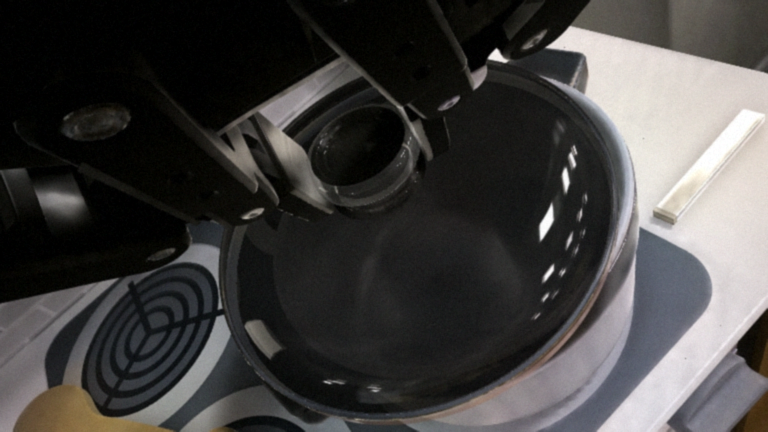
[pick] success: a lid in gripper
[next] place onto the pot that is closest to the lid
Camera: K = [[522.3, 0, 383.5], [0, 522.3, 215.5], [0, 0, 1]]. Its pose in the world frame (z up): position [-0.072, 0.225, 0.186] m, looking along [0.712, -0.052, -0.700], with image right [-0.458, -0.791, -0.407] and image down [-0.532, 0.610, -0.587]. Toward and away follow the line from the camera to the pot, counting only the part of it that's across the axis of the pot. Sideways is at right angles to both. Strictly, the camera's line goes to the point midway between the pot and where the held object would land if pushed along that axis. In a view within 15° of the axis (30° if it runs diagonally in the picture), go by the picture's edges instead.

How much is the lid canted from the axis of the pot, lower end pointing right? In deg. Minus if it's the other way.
-1
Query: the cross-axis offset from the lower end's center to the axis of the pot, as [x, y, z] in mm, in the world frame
[8.0, -12.6, 0.0]
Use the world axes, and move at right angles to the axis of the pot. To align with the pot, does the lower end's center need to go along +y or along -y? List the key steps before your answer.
Move right ≈ 11.2 mm, along [-0.16, -0.99, 0.00]
Move farther from the camera ≈ 9.9 mm, along [0.99, -0.16, 0.00]
y: 11.2 × -0.99 + 9.9 × -0.16 = -12.7 mm
=> -y
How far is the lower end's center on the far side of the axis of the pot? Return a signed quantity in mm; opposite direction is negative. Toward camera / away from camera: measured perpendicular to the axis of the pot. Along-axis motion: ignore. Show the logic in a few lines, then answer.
Lower end at (402, 217), pot at (429, 195)
Gap along the axis ≈ 8.1 mm
Pushed straight on, it lands at (411, 232)
Its miss has a component of 21.8 px closer to the camera
Scale that way ≈ 2.19 px/mm
Offset = 21.8 / 2.19 = 10.0 mm
=> -10.0
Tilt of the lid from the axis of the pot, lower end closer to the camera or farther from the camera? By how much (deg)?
4° farther
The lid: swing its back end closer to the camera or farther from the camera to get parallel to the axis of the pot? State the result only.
Farther
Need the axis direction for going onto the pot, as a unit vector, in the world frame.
[0.00, 0.00, -1.00]
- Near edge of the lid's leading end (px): (501, 393)
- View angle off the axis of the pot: 45°
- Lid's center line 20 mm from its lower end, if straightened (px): (375, 176)
